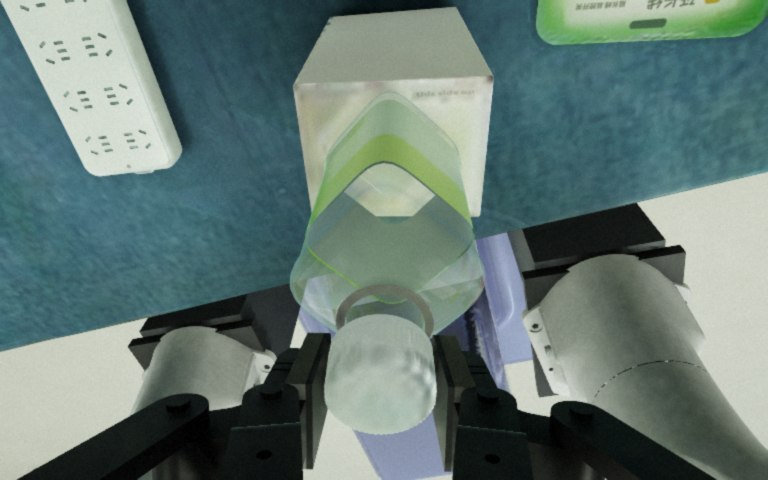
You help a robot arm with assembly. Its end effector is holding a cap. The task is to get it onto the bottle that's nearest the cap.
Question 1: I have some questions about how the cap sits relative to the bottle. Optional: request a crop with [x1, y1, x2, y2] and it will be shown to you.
[290, 240, 480, 430]
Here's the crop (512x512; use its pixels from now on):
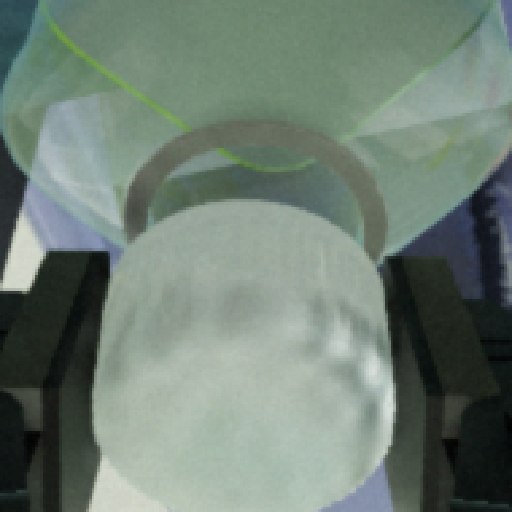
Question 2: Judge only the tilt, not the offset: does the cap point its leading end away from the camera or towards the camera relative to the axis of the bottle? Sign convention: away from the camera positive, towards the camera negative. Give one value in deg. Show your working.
Leading end at (245, 308)
10 mm back along its center line: (244, 373)
If it were straight, that would be at (242, 377)
The difference has a component of 3.5 px towards the camera
At about 6.33 px/mm, that's 3.5 / 6.33 = 0.6 mm
Its back end leans asin(0.6 / 10) = 3° that way, so its leading end points away from the camera
Final answer: 3
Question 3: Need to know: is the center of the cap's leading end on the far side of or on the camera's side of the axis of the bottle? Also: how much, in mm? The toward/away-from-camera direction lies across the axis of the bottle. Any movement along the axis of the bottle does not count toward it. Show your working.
Leading end at (245, 308), bottle at (255, 229)
Gap along the axis ≈ 11.3 mm
Pushed straight on, it lands at (249, 239)
Its miss has a component of 11.0 px away from the camera
Scale that way ≈ 6.13 px/mm
Offset = 11.0 / 6.13 = 1.8 mm
Final answer: far side, 1.8 mm
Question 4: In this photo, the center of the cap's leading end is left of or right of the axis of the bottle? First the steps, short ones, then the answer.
Leading end at (245, 308), bottle at (255, 229)
Gap along the axis ≈ 11.3 mm
Pushed straight on, it lands at (249, 239)
Its miss has a component of 5.1 px left
Scale that way ≈ 8.27 px/mm
Offset = 5.1 / 8.27 = 0.6 mm
Final answer: left
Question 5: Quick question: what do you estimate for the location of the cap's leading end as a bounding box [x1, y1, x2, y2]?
[106, 198, 385, 408]
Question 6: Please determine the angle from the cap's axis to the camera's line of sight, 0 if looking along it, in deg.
43°
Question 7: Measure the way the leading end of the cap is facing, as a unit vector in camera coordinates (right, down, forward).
[0.01, -0.50, 0.86]
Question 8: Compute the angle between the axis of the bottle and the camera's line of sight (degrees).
43°
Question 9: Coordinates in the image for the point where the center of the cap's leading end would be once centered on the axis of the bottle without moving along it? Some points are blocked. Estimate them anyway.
(251, 298)
